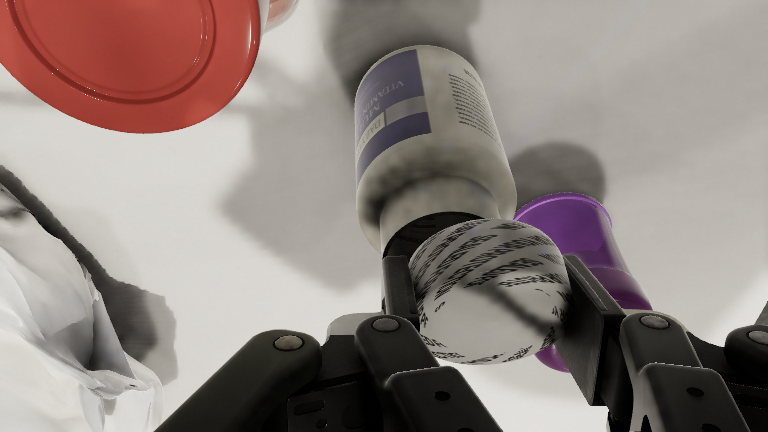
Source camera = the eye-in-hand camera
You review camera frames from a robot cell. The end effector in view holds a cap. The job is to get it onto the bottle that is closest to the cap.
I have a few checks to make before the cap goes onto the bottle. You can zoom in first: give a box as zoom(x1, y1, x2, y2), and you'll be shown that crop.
zoom(290, 70, 630, 410)
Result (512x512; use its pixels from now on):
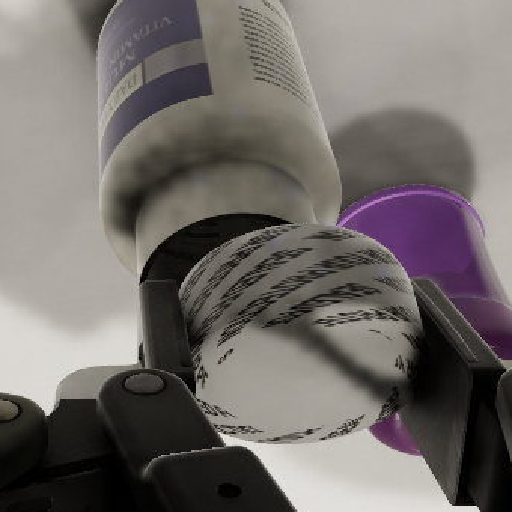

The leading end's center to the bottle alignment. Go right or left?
left

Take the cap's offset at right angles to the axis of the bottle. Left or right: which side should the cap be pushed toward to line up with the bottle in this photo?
left

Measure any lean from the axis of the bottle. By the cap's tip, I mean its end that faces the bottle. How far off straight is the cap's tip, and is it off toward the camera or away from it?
6°, toward the camera

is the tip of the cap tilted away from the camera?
no

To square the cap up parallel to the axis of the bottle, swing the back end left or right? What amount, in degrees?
right, 2 degrees

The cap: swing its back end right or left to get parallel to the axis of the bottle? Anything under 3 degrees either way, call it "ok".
ok

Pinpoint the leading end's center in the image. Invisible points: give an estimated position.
(289, 300)

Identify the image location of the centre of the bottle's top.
(234, 286)

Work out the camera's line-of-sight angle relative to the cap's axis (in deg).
52 degrees

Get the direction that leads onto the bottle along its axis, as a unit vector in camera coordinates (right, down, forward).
[-0.04, -0.65, 0.76]

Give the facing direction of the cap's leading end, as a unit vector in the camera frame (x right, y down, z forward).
[-0.03, -0.72, 0.69]

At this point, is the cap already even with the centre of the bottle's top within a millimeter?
no

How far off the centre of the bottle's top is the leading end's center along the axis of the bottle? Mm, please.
6.5 mm

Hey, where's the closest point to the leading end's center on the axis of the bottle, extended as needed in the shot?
(238, 312)

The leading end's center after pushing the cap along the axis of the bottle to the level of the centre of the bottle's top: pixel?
(283, 274)

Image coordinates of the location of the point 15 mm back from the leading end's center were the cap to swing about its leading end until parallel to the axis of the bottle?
(304, 368)
